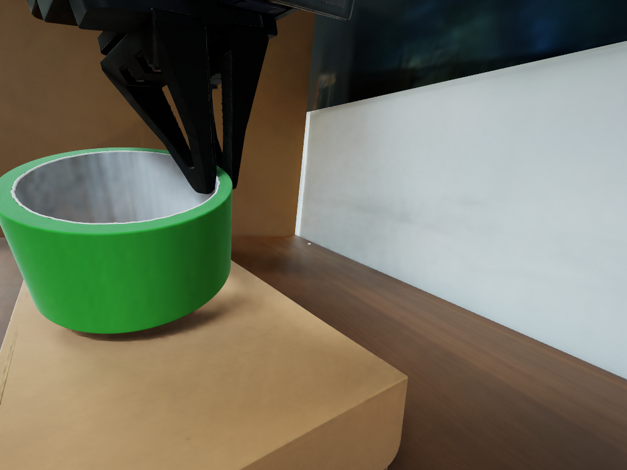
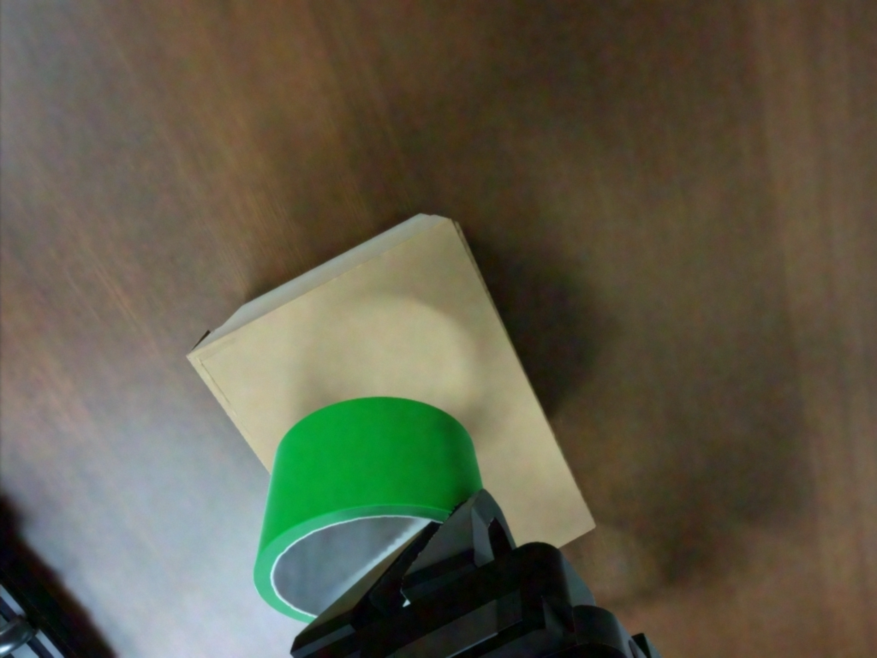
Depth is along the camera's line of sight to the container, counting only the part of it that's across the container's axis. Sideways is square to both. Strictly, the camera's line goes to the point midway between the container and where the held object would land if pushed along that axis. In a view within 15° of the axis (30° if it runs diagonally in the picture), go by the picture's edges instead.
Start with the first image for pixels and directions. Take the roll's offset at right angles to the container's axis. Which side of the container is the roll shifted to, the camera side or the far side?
The far side, 12.9 mm.
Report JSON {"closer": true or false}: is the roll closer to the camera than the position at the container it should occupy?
{"closer": false}
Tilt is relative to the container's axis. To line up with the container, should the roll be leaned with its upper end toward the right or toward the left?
Its upper end should be leaned toward the right.
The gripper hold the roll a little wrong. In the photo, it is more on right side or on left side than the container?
Left side
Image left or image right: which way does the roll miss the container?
Image left
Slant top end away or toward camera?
away
